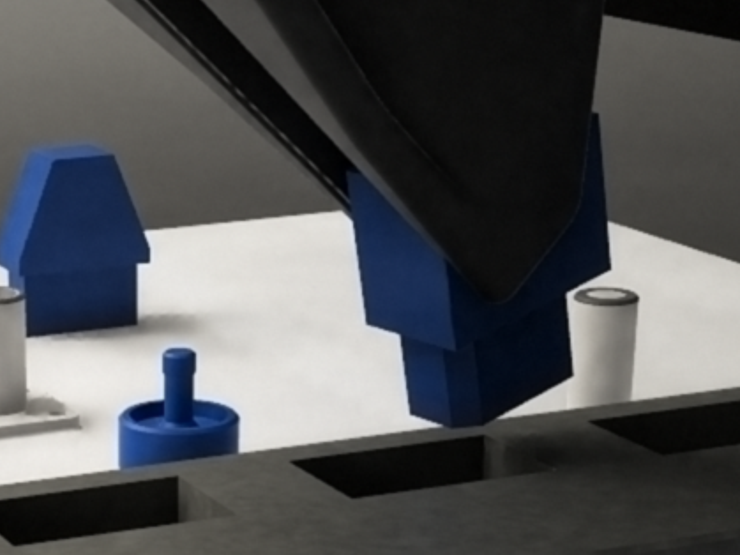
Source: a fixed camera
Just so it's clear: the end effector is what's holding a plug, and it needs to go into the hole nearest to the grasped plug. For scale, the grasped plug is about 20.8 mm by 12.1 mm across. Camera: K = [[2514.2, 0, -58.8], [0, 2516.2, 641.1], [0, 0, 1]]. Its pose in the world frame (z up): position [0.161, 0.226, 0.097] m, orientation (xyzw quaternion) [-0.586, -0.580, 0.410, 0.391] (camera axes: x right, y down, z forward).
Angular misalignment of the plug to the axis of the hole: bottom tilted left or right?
Right
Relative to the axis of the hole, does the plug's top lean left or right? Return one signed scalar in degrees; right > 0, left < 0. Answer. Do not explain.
-8.2
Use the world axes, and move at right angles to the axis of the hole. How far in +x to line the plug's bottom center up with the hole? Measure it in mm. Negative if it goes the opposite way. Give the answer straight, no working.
6
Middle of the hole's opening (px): [421, 465]
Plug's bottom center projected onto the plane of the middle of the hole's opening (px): [495, 447]
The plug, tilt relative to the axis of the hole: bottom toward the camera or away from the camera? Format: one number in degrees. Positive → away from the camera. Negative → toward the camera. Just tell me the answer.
10.4
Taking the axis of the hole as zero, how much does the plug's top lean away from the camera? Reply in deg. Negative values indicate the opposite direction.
-10.4
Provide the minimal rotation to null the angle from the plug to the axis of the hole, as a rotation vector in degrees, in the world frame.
[-10, -9, 0]
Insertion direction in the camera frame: [0.03, 0.93, 0.36]
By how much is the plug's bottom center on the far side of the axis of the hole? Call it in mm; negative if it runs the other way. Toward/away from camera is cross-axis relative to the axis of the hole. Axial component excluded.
7
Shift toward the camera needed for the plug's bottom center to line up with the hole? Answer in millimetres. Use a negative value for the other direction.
7
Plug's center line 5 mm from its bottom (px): [493, 344]
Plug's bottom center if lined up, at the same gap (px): [423, 408]
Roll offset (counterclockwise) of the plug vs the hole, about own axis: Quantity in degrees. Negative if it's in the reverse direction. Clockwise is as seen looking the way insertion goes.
14.3
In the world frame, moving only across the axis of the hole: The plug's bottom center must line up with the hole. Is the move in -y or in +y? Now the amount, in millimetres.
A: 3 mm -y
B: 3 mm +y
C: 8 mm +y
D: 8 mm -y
D
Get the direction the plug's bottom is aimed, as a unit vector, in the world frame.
[-0.15, 0.18, -0.97]
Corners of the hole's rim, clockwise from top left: [287, 461], [485, 434], [557, 470], [352, 498]
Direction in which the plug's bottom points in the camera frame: [0.20, 0.85, 0.48]
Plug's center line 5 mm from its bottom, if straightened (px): [501, 341]
